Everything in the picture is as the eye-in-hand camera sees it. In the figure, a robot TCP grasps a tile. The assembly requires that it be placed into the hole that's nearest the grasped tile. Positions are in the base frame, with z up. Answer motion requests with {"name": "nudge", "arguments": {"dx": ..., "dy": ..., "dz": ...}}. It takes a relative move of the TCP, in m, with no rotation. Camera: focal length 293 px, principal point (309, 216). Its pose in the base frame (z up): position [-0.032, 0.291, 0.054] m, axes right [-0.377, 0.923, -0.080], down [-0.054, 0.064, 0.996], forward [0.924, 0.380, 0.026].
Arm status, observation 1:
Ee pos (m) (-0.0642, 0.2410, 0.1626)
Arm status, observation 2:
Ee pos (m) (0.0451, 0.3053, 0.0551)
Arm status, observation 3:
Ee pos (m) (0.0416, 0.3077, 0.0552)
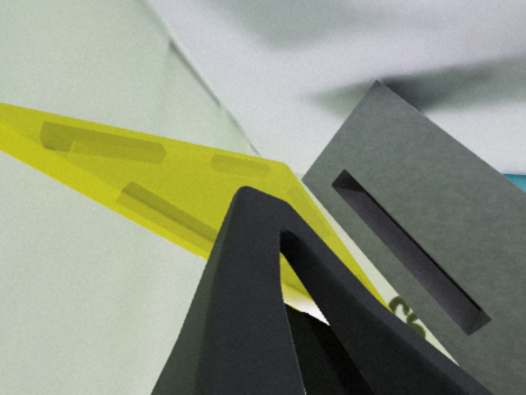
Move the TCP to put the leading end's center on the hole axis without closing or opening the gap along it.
{"name": "nudge", "arguments": {"dx": -0.0065, "dy": 0.0041, "dz": -0.0027}}

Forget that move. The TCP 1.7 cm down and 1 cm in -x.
{"name": "nudge", "arguments": {"dx": -0.0100, "dy": 0.0000, "dz": -0.0170}}

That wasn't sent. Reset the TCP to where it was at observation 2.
{"name": "nudge", "arguments": {"dx": 0.0035, "dy": -0.0024, "dz": -0.0001}}
